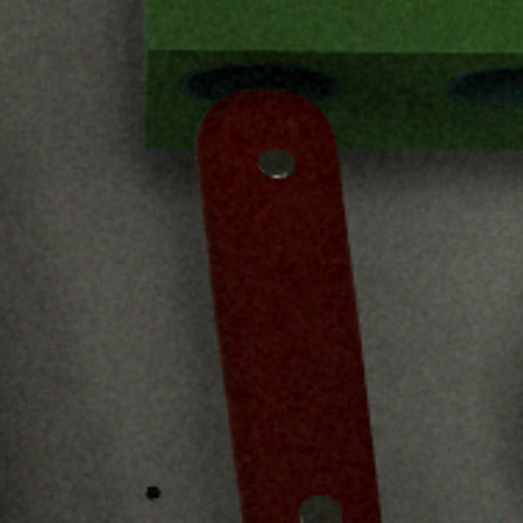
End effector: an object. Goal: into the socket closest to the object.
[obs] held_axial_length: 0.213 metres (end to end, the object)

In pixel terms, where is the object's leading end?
(259, 96)
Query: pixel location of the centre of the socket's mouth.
(259, 85)
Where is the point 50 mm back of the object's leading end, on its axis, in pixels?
(297, 408)
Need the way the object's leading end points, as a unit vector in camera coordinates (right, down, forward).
[-0.11, -0.77, 0.63]
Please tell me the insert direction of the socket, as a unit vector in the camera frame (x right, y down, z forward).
[-0.04, -0.94, 0.34]
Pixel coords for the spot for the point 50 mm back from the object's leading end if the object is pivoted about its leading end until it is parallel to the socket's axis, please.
(270, 461)
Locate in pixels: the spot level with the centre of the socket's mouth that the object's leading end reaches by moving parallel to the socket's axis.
(258, 73)
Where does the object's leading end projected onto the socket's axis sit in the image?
(260, 107)
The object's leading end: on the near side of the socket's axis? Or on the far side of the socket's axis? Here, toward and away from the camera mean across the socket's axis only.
near side
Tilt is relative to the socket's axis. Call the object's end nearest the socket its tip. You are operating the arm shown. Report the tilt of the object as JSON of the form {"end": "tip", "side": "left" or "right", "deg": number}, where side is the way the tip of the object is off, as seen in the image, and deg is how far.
{"end": "tip", "side": "left", "deg": 4}
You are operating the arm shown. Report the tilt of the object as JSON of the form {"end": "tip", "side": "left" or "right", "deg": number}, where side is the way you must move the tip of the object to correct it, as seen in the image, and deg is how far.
{"end": "tip", "side": "right", "deg": 4}
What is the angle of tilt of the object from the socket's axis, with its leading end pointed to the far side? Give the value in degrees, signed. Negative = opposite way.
+19
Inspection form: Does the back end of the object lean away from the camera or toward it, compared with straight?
The back end leans 19° toward the camera.
